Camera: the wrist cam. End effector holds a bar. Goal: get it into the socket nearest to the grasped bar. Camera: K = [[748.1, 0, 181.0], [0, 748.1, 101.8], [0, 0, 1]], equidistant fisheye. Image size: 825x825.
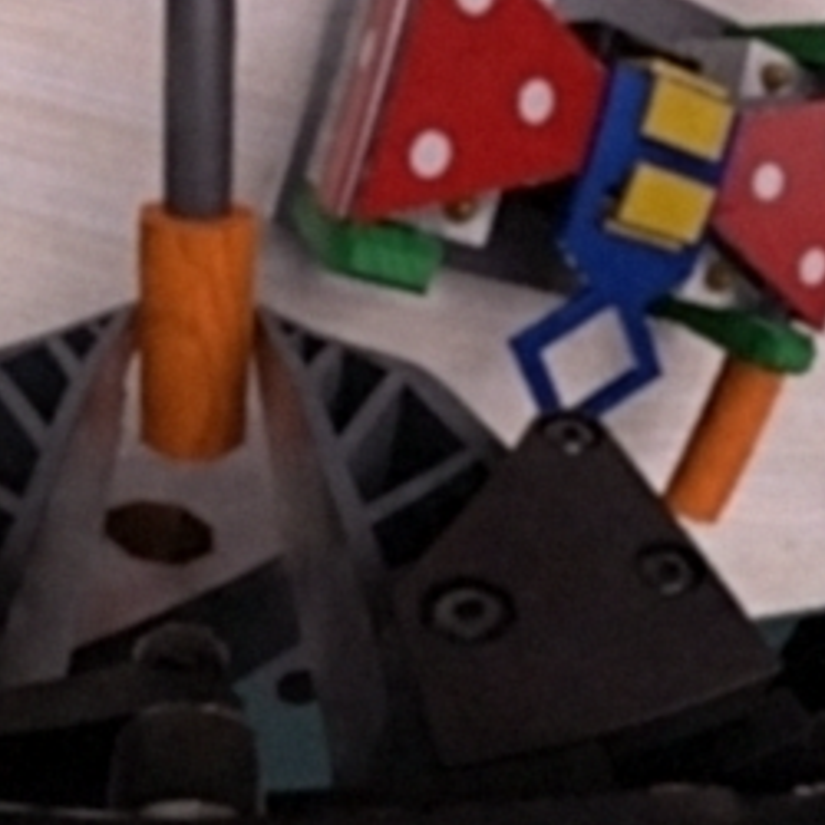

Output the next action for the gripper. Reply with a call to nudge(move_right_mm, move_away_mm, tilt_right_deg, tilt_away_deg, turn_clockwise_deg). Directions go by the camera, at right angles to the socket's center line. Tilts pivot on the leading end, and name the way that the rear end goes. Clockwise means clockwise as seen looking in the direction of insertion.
nudge(-1.6, -2.7, 10, 7, 0)
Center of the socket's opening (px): (159, 531)
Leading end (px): (193, 433)
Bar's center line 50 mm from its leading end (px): (198, 136)
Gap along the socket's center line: 19.4 mm
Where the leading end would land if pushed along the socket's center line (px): (170, 524)
